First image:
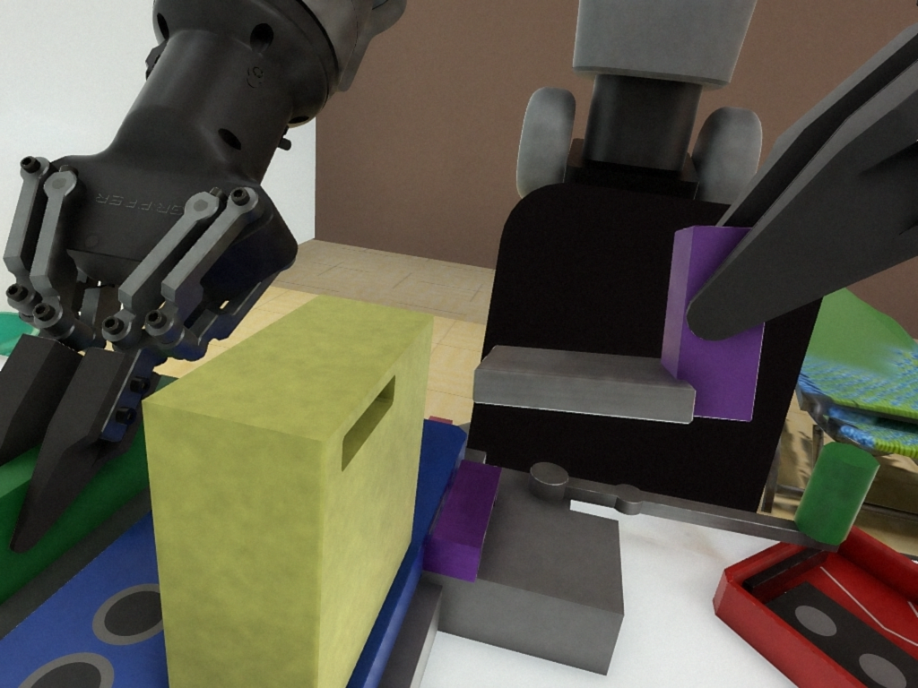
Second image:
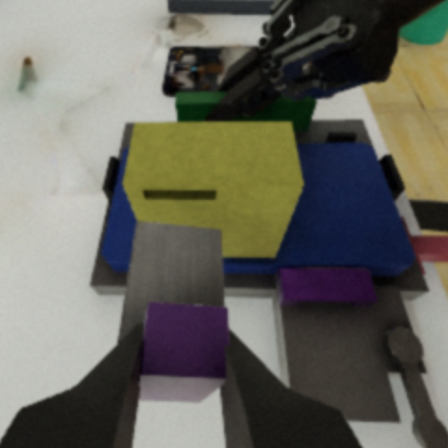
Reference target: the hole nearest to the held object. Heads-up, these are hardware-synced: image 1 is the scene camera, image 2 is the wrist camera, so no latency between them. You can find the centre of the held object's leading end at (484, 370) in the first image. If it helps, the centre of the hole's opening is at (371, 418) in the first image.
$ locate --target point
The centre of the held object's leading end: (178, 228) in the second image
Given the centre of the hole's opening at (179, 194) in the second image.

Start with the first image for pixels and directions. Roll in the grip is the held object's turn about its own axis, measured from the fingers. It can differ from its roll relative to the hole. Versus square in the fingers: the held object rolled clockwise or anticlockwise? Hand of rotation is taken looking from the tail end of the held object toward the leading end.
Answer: Clockwise
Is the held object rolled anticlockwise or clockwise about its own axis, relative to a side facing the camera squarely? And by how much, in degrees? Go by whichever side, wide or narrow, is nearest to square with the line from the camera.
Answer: Anticlockwise, 11°
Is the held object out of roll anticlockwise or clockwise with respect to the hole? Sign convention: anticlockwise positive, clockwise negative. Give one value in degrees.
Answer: -12
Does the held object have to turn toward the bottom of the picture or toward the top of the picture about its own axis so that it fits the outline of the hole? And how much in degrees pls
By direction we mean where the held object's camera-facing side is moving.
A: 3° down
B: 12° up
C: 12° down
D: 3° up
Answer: C
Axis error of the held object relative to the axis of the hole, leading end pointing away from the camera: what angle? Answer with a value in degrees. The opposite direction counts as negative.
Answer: 1
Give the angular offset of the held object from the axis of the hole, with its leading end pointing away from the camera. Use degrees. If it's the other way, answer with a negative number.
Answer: 1
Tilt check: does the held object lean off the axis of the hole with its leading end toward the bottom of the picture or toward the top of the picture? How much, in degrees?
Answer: Down, 6°
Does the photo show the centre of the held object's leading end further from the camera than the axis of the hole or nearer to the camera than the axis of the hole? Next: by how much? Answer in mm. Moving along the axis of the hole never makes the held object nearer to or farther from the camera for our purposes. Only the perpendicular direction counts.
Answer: Nearer, 4.5 mm
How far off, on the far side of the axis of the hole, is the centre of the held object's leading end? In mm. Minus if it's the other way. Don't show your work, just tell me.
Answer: -4.5
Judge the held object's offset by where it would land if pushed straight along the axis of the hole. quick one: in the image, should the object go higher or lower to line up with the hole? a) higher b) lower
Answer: b
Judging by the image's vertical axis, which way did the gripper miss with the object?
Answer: Up
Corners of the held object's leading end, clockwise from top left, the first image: (494, 344), (492, 372), (471, 403), (473, 367)
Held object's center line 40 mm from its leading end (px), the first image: (714, 390)
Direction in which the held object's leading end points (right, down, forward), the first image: [-0.98, -0.08, 0.17]
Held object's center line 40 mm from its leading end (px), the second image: (170, 378)
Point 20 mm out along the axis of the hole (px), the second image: (176, 244)
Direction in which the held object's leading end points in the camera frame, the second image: [0.01, -0.71, 0.70]
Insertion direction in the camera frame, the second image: [0.03, -0.78, 0.63]
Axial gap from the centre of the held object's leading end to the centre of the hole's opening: 20.3 mm
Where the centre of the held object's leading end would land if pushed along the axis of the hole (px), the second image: (182, 175)
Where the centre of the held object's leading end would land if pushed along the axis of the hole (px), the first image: (379, 349)
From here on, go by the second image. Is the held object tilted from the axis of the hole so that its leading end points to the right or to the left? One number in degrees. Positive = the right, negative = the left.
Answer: -1
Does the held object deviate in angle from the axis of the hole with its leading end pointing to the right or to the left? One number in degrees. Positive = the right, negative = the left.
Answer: -1
